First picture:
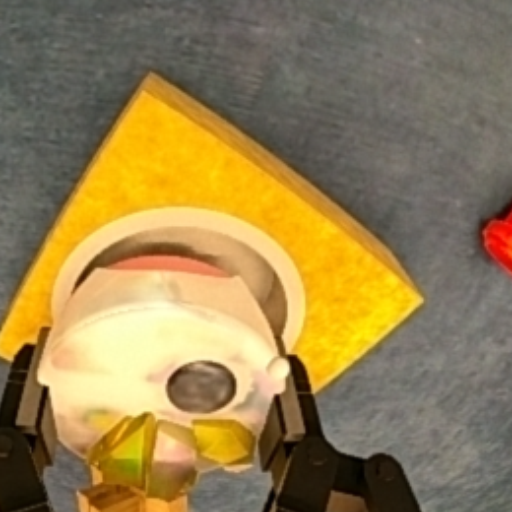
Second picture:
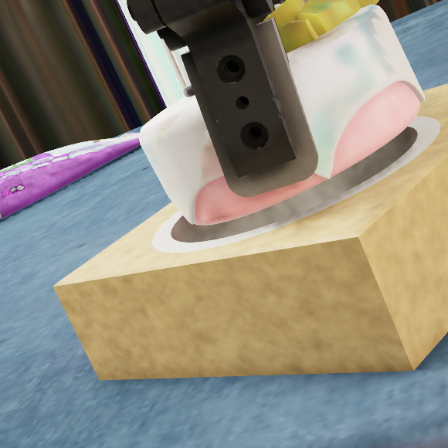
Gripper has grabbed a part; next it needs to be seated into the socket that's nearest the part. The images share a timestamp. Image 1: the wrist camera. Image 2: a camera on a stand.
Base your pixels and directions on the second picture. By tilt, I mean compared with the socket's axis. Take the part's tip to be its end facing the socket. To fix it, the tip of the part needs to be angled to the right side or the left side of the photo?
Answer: It needs to be angled to the left side.

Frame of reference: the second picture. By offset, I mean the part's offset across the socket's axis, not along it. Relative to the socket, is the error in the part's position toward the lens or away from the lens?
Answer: Toward the lens

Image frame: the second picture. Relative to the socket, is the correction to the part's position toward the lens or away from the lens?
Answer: Away from the lens

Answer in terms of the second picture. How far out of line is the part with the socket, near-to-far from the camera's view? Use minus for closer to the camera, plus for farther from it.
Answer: -6.2 mm

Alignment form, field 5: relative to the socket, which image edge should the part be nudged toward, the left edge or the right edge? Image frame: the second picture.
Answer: Left edge

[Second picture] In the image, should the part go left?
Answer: Yes

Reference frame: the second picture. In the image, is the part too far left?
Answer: No

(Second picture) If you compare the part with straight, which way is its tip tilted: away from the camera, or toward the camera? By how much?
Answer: Toward the camera, 2 degrees

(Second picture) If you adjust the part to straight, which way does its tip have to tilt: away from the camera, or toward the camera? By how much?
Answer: Away from the camera, 2 degrees
